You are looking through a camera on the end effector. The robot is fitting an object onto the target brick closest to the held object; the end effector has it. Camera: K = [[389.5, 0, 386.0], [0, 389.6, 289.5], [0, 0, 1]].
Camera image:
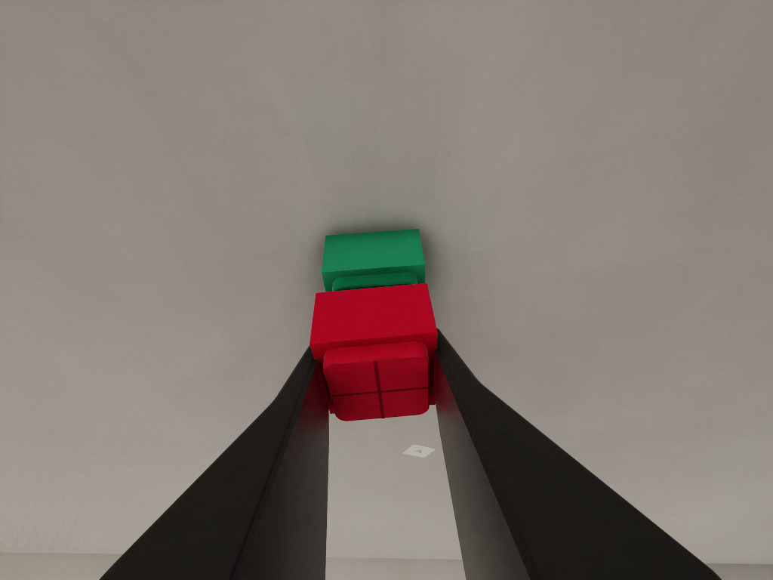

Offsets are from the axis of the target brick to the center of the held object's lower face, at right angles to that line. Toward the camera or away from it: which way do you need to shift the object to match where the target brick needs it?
Away
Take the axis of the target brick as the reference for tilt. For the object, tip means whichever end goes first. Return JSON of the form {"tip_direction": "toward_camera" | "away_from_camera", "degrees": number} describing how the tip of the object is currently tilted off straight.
{"tip_direction": "away_from_camera", "degrees": 3}
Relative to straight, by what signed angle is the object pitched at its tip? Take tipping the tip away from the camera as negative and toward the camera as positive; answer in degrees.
-3°
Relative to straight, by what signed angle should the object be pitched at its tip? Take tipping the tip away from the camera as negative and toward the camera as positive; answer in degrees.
+3°
